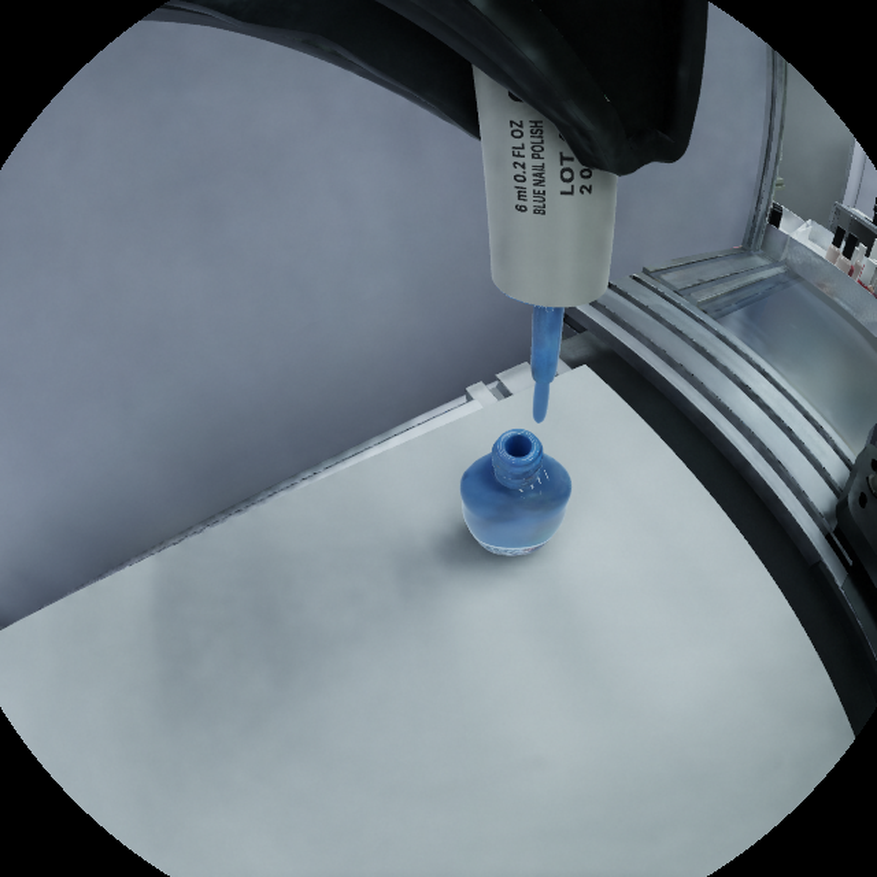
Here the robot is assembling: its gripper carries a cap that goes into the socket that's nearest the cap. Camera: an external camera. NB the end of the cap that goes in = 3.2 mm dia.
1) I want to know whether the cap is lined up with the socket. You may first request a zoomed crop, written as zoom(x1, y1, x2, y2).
zoom(440, 310, 640, 510)
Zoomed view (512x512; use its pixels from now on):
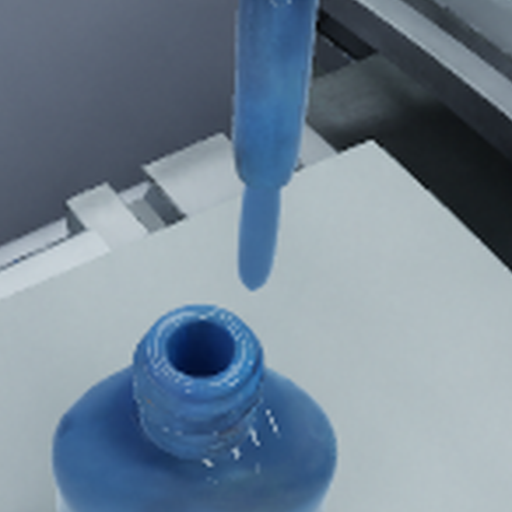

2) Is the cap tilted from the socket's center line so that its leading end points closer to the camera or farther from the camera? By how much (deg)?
farther, 2.3 degrees

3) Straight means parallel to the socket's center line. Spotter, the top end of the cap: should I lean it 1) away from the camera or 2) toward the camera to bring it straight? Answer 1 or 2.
1

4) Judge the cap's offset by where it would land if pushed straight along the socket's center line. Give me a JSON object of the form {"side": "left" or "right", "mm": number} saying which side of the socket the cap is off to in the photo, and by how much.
{"side": "right", "mm": 4.2}

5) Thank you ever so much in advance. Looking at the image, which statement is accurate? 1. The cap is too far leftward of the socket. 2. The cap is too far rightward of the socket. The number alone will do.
2

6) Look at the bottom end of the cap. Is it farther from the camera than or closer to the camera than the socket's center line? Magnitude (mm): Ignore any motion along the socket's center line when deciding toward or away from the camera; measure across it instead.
closer, 0.4 mm

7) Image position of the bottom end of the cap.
(252, 284)

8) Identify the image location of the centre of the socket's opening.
(200, 347)

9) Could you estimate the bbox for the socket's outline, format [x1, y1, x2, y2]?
[167, 320, 233, 375]

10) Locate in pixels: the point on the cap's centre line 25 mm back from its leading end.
(275, 41)

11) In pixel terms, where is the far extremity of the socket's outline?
(202, 320)

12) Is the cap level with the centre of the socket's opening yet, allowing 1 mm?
no

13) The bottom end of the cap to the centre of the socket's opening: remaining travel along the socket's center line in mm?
10.2 mm

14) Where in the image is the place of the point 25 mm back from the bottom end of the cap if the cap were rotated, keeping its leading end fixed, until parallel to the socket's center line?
(271, 31)
